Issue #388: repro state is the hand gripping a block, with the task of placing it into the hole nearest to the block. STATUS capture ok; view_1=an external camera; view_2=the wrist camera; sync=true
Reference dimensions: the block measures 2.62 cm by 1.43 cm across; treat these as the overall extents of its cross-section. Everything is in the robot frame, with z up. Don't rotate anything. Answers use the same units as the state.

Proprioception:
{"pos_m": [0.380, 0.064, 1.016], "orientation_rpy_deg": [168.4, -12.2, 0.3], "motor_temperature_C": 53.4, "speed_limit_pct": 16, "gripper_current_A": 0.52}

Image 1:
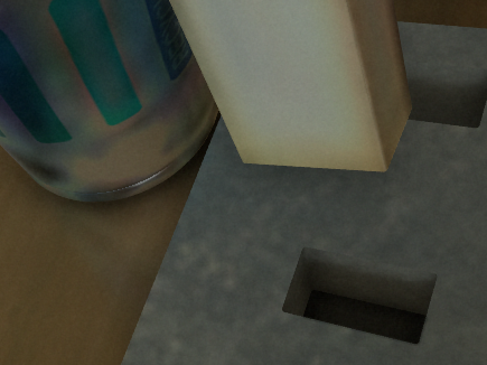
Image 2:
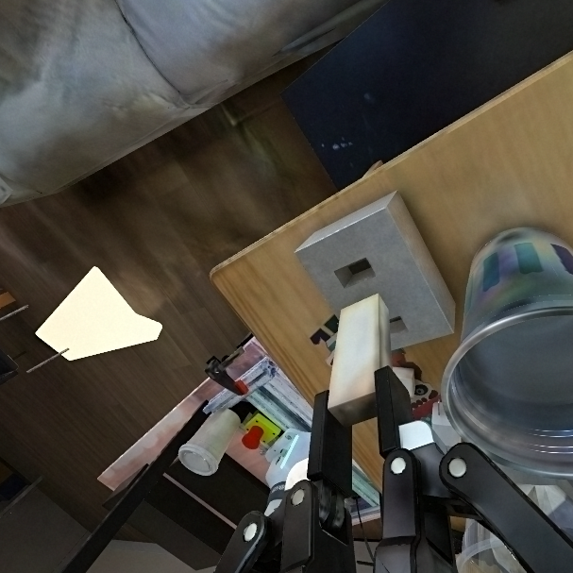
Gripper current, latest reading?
0.52 A

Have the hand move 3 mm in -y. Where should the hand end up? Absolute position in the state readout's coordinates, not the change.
[0.380, 0.061, 1.016]
